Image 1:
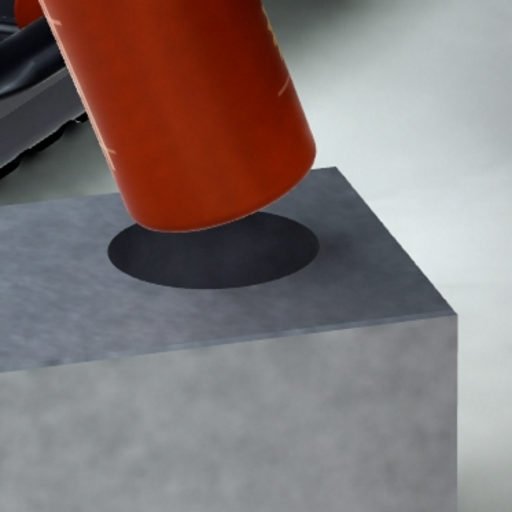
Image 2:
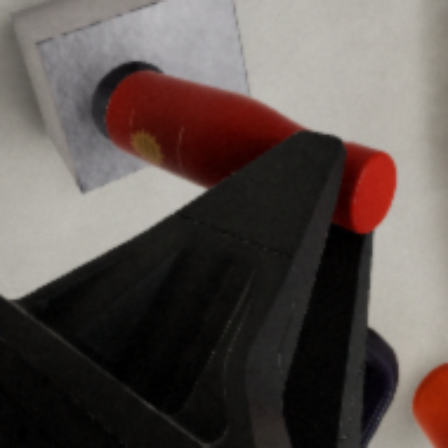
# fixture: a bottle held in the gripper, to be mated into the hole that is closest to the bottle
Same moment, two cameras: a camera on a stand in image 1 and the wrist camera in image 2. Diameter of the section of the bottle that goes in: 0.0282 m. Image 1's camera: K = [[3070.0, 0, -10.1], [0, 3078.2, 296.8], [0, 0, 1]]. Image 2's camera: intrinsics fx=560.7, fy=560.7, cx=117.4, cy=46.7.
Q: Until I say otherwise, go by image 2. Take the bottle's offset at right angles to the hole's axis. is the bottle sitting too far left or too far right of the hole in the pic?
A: too far left
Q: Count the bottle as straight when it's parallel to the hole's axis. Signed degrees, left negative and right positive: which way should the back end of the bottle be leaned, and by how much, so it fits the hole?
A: -18°
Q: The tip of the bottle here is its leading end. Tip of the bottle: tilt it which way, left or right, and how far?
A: 18° to the right
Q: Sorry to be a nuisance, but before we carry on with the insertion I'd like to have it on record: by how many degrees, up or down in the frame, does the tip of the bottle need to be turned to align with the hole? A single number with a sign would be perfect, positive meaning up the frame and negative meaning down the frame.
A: +3°
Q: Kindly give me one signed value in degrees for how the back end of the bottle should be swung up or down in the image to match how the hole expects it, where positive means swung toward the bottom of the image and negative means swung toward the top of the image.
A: +3°
